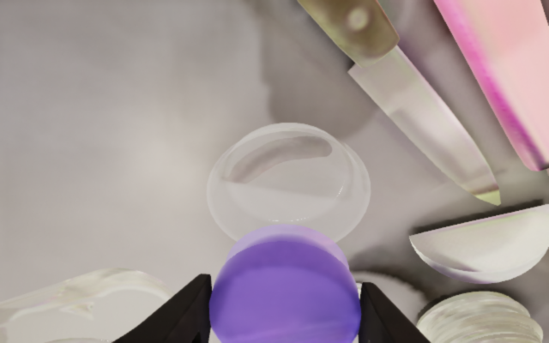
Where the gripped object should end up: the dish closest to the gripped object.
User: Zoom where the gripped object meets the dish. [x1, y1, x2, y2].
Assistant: [110, 40, 410, 340]
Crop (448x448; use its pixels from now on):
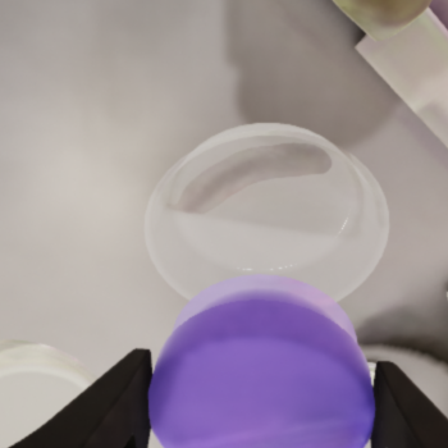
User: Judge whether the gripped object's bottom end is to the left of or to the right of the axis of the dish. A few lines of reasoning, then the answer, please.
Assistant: Leading end at (263, 350), dish at (266, 234)
Gap along the axis ≈ 35.5 mm
Pushed straight in, it lands at (259, 237)
Its miss has a component of 7.4 px to the left
Scale that way ≈ 4.05 px/mm
Offset = 7.4 / 4.05 = 1.8 mm
Final answer: left
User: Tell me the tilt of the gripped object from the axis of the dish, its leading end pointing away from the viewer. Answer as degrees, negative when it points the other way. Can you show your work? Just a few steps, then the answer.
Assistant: Leading end at (263, 350)
10 mm back along its center line: (261, 386)
If it were straight, that would be at (265, 391)
The difference has a component of 4.7 px toward the viewer
At about 3.35 px/mm, that's 4.7 / 3.35 = 1.4 mm
Its rear end leans asin(1.4 / 10) = 8° that way, so its leading end points away from the viewer
Final answer: +8
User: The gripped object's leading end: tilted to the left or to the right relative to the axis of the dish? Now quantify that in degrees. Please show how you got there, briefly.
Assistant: Leading end at (263, 350)
10 mm back along its center line: (261, 386)
If it were straight, that would be at (265, 391)
The difference has a component of 3.3 px to the left
At about 5.31 px/mm, that's 3.3 / 5.31 = 0.6 mm
Its rear end leans asin(0.6 / 10) = 3° that way, so its leading end points to the right
Final answer: 3° right
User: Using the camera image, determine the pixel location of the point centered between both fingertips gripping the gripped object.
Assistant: (261, 381)
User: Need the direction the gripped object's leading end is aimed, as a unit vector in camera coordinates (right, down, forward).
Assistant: [0.06, -0.47, 0.88]
